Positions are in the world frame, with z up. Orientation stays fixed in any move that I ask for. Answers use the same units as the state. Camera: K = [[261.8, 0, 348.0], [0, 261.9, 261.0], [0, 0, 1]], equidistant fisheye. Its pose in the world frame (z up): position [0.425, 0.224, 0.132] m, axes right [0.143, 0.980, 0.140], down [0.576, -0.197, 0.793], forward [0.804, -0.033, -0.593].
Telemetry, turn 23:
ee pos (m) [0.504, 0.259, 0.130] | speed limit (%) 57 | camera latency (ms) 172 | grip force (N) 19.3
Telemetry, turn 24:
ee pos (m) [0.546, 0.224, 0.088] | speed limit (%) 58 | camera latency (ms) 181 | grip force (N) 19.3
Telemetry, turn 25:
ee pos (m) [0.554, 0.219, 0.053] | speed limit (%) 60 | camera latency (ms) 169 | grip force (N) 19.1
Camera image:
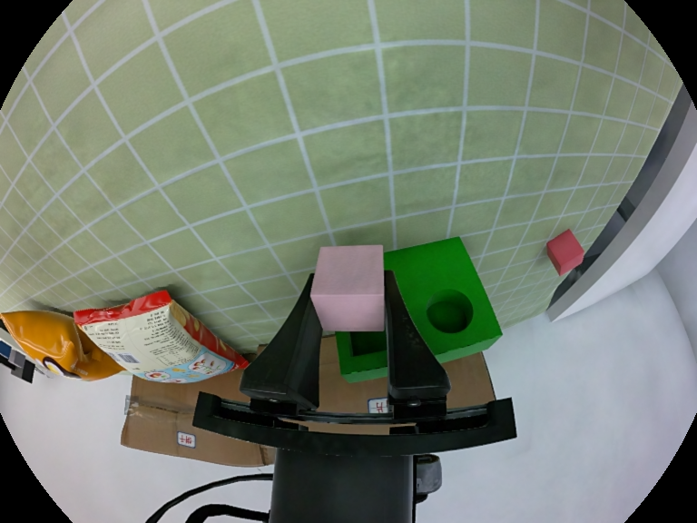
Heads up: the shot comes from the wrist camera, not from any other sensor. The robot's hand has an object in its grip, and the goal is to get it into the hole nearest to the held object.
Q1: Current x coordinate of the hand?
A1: 0.554 m

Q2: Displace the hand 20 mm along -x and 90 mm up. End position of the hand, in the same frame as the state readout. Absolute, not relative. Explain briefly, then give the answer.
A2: Now at [0.554, 0.219, 0.053]
Move by [-0.020, 0.000, 0.090]
x: 0.554 - 0.020 = 0.534
y: 0.219 + 0.000 = 0.219
z: 0.053 + 0.090 = 0.143
So: [0.534, 0.219, 0.143]

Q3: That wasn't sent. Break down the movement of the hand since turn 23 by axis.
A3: [0.050, -0.040, -0.077]

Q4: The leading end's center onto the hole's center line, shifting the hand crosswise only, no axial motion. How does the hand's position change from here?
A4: [0.000, 0.007, 0.004]

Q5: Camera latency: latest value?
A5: 169 ms
